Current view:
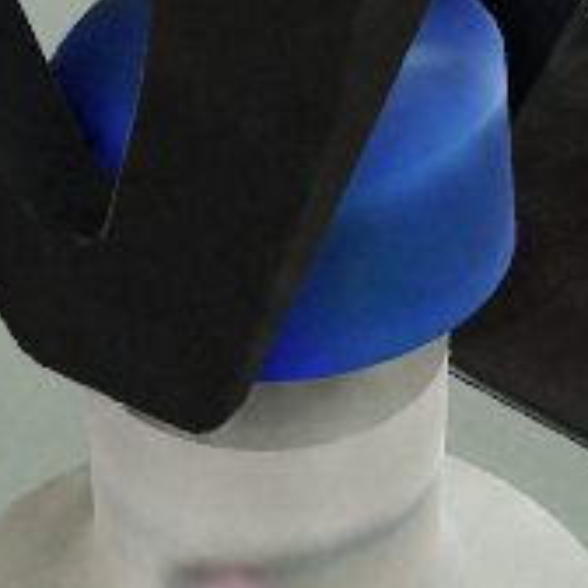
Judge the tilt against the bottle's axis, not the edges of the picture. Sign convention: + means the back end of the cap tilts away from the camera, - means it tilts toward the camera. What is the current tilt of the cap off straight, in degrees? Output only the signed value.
+3
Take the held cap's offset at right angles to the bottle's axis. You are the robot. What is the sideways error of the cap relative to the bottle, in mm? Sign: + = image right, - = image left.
+1.9 mm
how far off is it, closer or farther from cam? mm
closer, 1.1 mm
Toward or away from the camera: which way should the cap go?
Away from the camera
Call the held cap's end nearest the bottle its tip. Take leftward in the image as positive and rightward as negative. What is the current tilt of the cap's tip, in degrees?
-5°
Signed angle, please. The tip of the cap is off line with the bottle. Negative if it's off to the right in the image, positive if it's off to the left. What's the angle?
-5°
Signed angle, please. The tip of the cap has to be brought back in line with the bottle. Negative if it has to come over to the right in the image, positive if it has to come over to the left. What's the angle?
5°
